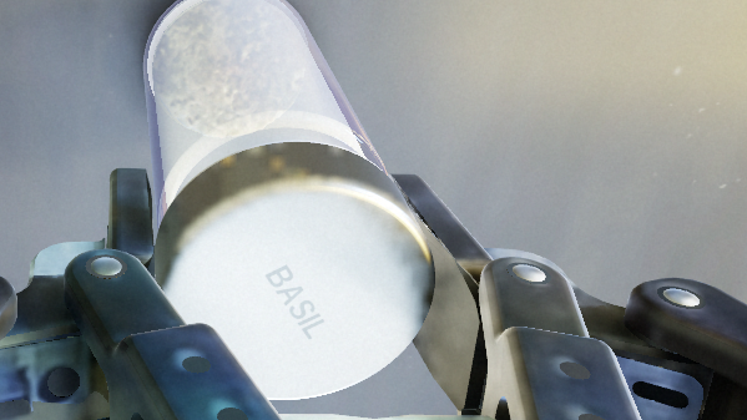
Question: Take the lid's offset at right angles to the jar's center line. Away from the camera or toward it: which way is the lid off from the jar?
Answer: toward
